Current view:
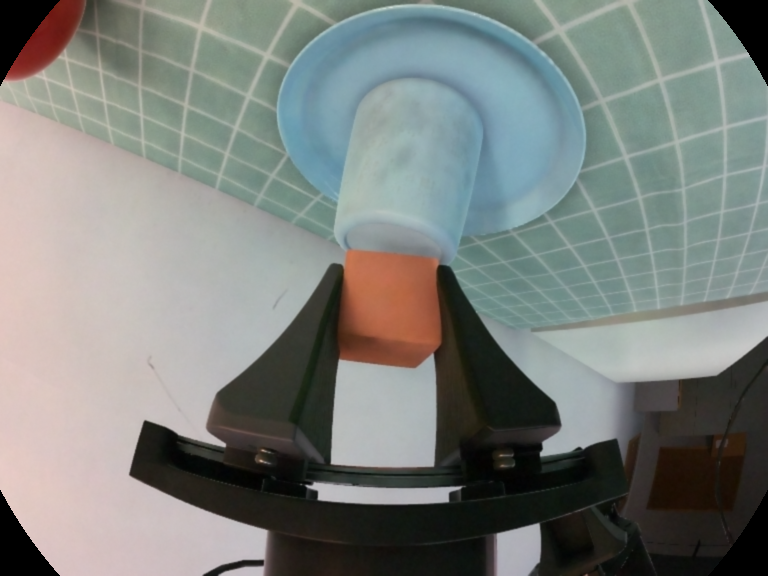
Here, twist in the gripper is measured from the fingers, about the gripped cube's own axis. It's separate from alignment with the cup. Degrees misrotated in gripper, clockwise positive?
+6°
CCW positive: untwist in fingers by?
+6°
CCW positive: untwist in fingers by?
+6°
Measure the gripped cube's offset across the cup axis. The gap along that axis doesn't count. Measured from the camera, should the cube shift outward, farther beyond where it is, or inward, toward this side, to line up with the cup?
Outward
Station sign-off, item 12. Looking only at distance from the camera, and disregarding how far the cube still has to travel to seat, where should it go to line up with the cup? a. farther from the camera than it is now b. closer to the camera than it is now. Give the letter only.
a
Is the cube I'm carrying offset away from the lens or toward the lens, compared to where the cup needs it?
It's offset toward the lens.
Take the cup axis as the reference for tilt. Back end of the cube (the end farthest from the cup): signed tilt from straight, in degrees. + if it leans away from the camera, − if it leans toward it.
-10°
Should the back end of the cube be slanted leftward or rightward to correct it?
It should be slanted leftward.
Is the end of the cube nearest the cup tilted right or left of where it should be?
left
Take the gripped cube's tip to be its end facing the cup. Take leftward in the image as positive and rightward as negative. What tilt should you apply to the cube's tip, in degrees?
-8°
